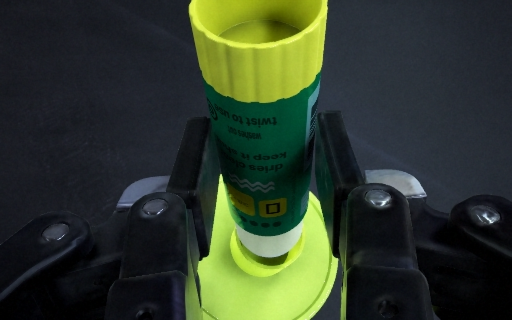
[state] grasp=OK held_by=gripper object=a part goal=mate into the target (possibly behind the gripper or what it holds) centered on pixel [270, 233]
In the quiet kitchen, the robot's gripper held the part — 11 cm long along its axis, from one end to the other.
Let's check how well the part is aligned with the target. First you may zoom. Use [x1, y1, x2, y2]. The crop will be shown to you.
[180, 90, 410, 320]
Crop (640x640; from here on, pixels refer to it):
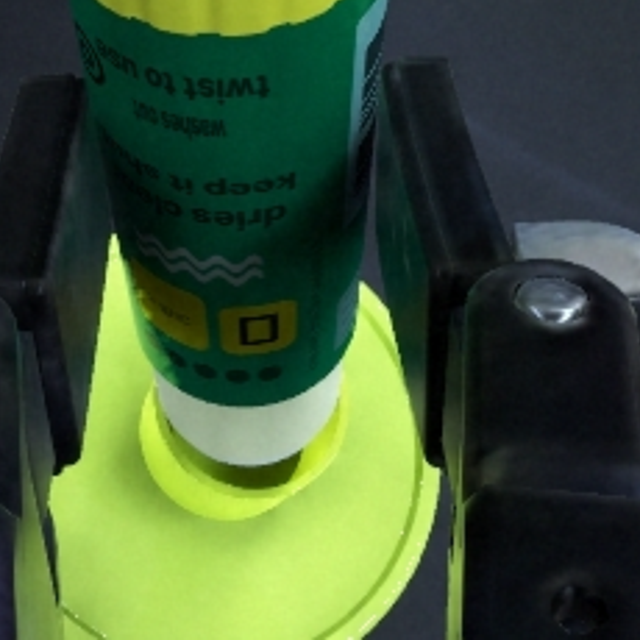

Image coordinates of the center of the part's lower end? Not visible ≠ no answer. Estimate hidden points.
[249, 389]

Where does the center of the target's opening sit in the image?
[252, 398]

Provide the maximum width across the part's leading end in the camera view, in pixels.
166 px

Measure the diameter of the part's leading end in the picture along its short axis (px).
150 px

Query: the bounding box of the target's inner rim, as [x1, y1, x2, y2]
[162, 312, 340, 489]

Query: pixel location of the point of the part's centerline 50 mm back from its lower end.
[239, 196]

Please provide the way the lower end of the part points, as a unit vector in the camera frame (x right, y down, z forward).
[0.05, 0.58, 0.81]

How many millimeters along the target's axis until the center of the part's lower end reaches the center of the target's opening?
6.3 mm

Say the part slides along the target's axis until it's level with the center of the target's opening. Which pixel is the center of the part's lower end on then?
[242, 398]

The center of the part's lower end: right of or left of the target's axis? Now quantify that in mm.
Left, 1.5 mm

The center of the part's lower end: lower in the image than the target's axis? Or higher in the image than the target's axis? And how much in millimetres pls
Lower, 0.1 mm

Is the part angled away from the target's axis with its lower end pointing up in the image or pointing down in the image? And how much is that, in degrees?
Down, 14°

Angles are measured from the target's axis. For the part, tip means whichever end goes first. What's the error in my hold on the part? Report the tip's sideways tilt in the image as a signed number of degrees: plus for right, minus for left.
10°

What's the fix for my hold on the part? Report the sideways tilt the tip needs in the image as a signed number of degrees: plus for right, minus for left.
-10°
